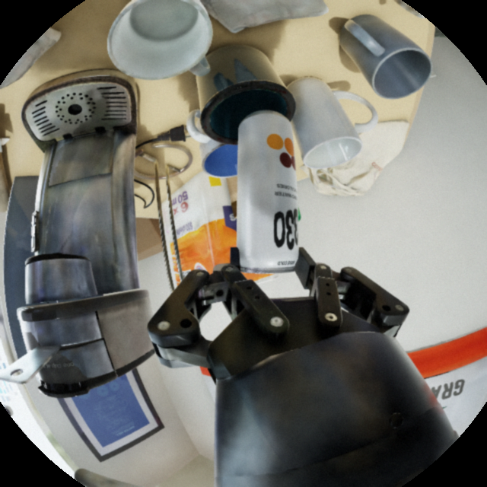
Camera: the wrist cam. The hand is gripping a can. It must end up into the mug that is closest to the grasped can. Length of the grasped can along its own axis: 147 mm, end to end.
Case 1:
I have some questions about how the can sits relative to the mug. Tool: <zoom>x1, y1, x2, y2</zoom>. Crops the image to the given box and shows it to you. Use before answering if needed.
<zoom>130, 0, 420, 290</zoom>
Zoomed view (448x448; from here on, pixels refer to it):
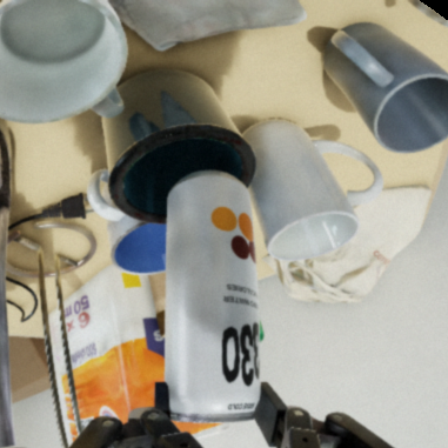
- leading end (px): (208, 190)
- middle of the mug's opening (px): (184, 183)
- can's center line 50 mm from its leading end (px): (212, 255)
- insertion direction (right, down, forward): [-0.21, -0.97, 0.11]
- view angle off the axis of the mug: 49.5 deg
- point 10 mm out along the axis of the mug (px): (187, 193)
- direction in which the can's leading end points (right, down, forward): [-0.01, -1.00, 0.06]
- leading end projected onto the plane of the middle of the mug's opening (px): (203, 178)
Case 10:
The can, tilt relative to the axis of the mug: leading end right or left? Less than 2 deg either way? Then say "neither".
right
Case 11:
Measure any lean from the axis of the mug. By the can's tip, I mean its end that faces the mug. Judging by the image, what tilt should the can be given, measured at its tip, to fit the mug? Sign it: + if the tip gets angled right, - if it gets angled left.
-12.0°
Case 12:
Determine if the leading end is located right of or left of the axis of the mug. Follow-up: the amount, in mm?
right, 13.7 mm
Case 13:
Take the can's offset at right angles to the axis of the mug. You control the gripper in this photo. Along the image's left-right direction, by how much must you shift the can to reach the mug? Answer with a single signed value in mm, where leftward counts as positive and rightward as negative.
+13.7 mm
